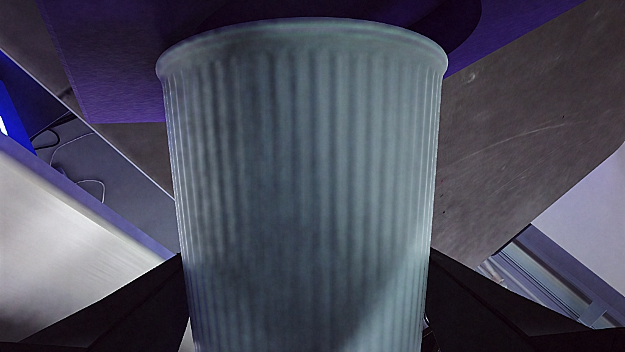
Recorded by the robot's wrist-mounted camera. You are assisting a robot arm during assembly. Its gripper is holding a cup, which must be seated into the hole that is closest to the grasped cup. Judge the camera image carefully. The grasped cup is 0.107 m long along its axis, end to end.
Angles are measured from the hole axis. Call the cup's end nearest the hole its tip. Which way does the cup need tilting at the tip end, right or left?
Left
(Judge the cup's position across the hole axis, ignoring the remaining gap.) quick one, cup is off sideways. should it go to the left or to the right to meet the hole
to the right
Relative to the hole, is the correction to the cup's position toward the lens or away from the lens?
Away from the lens
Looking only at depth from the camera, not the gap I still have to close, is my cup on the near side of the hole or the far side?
It's on the near side.
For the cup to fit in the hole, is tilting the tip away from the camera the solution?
Yes
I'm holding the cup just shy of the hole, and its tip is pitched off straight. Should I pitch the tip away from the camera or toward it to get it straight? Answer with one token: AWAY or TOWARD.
AWAY
